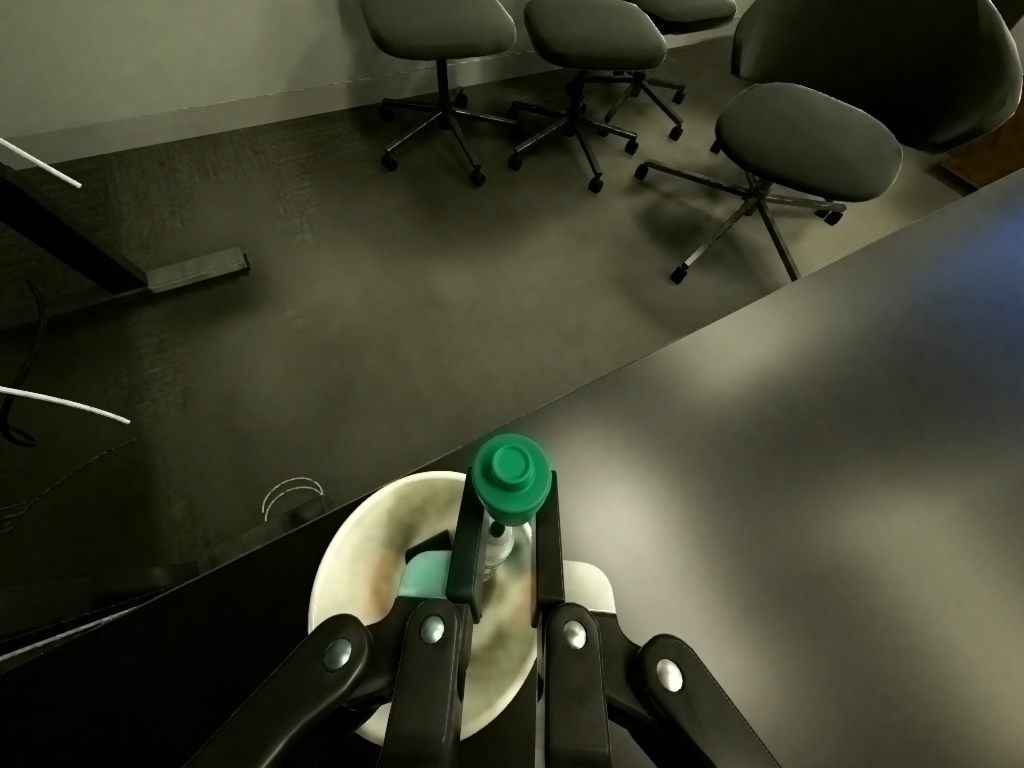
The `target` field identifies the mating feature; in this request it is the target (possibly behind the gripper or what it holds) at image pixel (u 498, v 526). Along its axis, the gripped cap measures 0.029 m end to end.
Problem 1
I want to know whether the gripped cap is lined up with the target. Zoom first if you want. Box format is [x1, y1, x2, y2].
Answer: [450, 450, 560, 560]
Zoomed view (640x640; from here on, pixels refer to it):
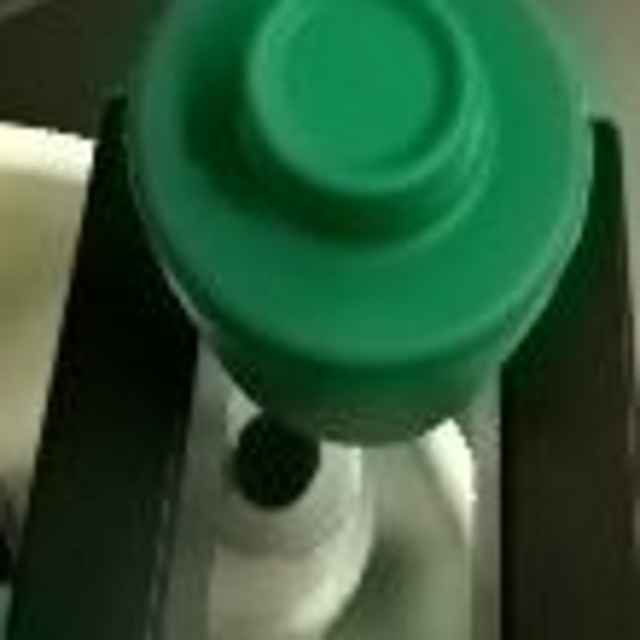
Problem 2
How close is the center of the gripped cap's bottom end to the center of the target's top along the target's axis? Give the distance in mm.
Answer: Unclear when looking along the axis: about 22 to 36 mm. A side view would settle it.
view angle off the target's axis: 5°
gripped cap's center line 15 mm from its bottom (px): (356, 171)
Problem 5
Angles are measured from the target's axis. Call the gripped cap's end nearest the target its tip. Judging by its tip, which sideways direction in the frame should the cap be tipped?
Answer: Left
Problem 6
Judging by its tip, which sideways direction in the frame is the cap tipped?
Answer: Right
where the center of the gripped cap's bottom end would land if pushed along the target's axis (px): (319, 334)
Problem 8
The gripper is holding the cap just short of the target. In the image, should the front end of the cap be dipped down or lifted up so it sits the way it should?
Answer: up
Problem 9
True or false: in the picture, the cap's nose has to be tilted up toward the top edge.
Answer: True
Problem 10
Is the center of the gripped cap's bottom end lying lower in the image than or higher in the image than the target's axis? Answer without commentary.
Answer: higher
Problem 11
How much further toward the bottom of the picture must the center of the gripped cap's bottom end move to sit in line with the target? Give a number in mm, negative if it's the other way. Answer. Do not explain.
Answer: 6.3
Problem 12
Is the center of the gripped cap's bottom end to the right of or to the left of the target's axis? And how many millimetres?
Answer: 2.1 mm right
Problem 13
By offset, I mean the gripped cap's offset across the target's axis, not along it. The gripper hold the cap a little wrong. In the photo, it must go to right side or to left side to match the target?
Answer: Left side
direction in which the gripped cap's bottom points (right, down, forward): [-0.01, 0.55, 0.83]
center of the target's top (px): (283, 445)
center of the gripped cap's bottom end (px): (354, 269)
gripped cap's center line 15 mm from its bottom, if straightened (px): (383, 217)
